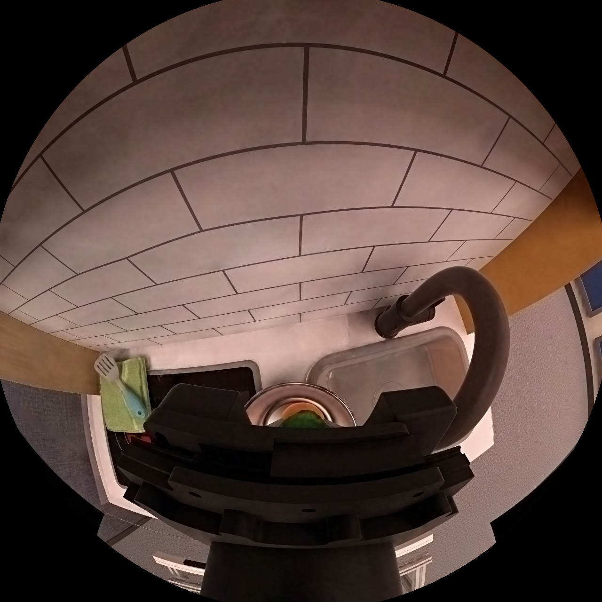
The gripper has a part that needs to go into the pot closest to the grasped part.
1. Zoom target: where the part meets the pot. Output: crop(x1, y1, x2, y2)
crop(140, 290, 440, 590)
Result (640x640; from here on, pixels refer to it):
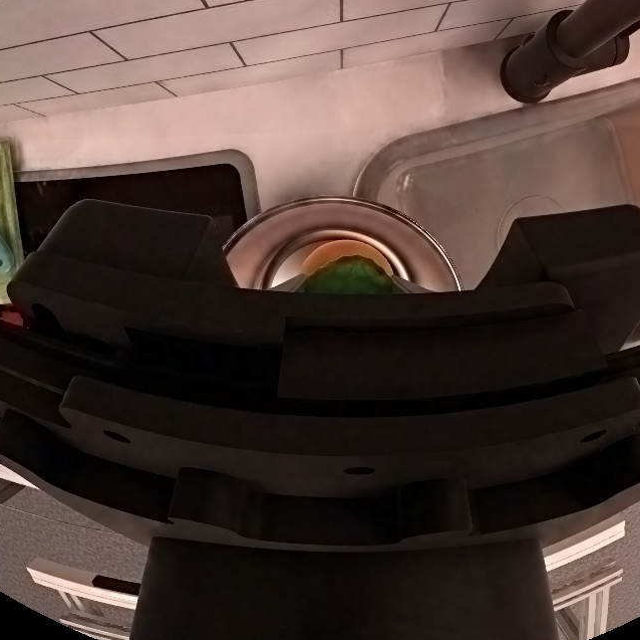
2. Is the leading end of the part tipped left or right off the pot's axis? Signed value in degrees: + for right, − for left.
1
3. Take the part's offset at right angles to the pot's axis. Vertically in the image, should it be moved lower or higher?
Lower
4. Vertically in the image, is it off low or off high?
High
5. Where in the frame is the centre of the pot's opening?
[332, 322]
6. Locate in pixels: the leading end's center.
[346, 282]
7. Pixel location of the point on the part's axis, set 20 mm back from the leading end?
[346, 291]
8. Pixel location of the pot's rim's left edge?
[205, 314]
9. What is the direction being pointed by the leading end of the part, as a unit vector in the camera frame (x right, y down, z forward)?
[0.01, 0.39, 0.92]
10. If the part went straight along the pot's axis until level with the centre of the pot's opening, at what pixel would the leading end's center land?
[345, 275]
